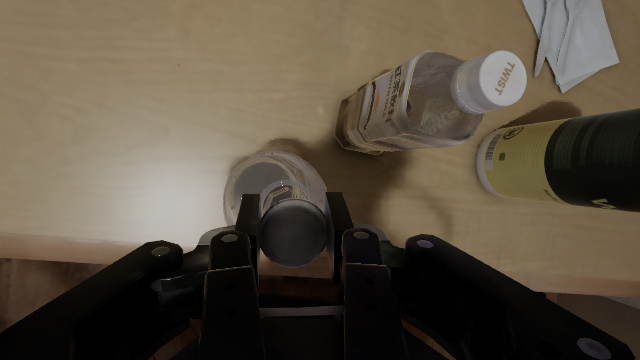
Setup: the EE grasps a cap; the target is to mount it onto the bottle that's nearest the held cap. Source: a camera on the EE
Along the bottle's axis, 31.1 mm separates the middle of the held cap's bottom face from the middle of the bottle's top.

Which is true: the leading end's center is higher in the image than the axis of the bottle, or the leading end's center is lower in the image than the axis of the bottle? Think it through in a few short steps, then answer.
Leading end at (293, 231), bottle at (288, 211)
Gap along the axis ≈ 31.1 mm
Pushed straight on, it lands at (283, 221)
Its miss has a component of 9.3 px down in the image
Scale that way ≈ 1.97 px/mm
Offset = 9.3 / 1.97 = 4.7 mm
So: Lower
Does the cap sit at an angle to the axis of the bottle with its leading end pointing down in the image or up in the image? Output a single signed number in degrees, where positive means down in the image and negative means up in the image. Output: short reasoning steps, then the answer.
Leading end at (293, 231)
10 mm back along its center line: (294, 234)
If it were straight, that would be at (297, 235)
The difference has a component of 0.6 px up in the image
At about 2.52 px/mm, that's 0.6 / 2.52 = 0.2 mm
Its rear end leans asin(0.2 / 10) = 1° that way, so its leading end points down in the image
So: 1
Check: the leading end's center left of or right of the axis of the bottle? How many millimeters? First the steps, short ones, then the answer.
Leading end at (293, 231), bottle at (288, 211)
Gap along the axis ≈ 31.1 mm
Pushed straight on, it lands at (283, 221)
Its miss has a component of 4.8 px left
Scale that way ≈ 1.97 px/mm
Offset = 4.8 / 1.97 = 2.4 mm
So: Left, 2.4 mm
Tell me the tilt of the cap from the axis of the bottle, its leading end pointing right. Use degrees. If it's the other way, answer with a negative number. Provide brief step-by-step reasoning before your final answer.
Leading end at (293, 231)
10 mm back along its center line: (294, 234)
If it were straight, that would be at (297, 235)
The difference has a component of 3.3 px left
At about 2.5 px/mm, that's 3.3 / 2.5 = 1.3 mm
Its rear end leans asin(1.3 / 10) = 7° that way, so its leading end points right
So: 7
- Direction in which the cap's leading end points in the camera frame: [-0.10, 0.00, 0.99]
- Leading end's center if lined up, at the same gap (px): (299, 220)
